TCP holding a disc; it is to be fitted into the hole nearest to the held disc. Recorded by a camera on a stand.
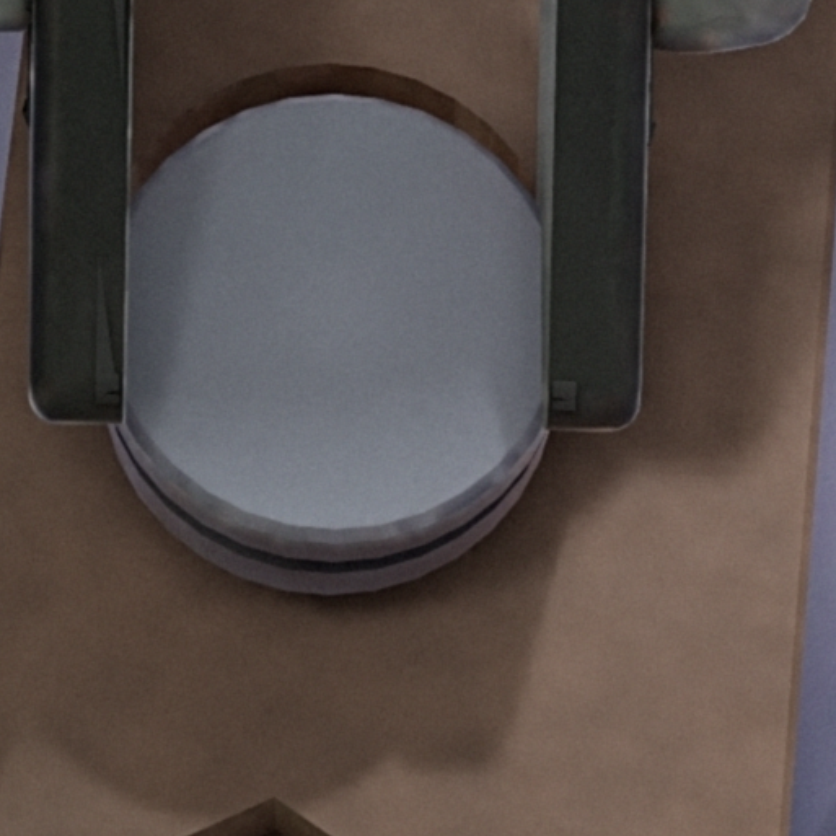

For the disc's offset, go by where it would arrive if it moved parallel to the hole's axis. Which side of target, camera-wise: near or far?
Near.

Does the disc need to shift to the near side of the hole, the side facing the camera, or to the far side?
far

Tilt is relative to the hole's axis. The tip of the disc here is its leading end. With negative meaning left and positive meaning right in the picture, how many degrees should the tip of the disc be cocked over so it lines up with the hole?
2°

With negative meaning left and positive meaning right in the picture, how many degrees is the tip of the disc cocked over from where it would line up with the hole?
-2°
